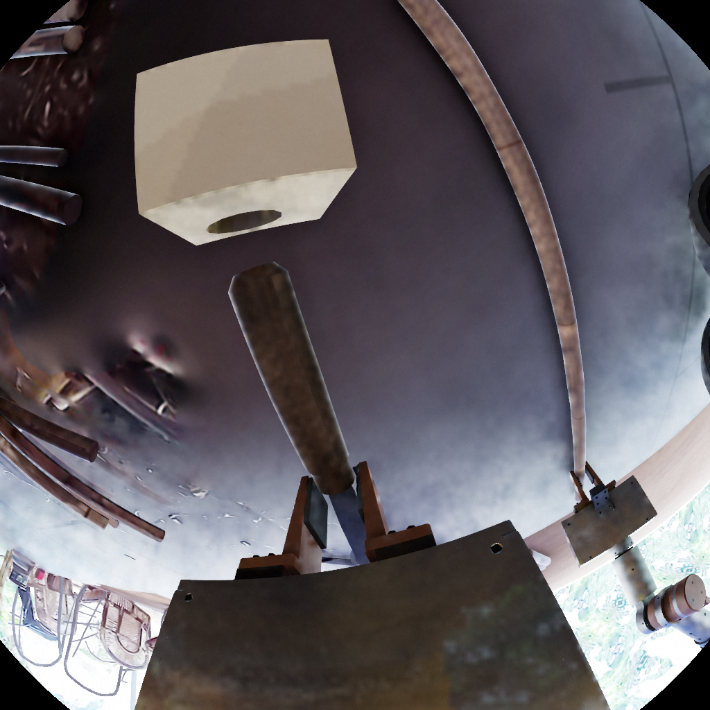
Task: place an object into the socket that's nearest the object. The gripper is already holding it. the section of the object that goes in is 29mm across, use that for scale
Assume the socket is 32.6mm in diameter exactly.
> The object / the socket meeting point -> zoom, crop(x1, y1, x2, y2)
crop(130, 110, 490, 470)
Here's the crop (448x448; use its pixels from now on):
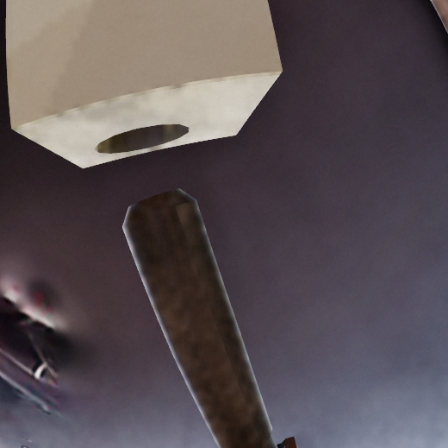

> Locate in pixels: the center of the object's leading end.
[154, 197]

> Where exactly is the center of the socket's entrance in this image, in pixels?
[142, 139]

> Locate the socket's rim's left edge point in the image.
[95, 150]

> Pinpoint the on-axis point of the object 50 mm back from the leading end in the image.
[199, 323]

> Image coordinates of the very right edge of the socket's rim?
[189, 130]

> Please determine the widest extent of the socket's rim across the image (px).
96 px

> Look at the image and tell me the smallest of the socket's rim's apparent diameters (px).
21 px

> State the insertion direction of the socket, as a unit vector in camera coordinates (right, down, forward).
[-0.18, -0.95, -0.26]

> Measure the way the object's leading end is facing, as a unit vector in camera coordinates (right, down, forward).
[-0.29, -0.91, -0.28]

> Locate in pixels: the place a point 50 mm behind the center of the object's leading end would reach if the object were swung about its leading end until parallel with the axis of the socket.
[184, 328]

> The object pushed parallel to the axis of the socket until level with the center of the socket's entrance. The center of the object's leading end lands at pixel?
[144, 146]

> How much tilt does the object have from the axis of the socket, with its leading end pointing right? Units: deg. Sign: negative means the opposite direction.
-6.8

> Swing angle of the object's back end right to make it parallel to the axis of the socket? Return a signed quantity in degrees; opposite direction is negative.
-6.8

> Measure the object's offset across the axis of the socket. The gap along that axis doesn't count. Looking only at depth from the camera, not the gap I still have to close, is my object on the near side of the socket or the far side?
It's on the far side.
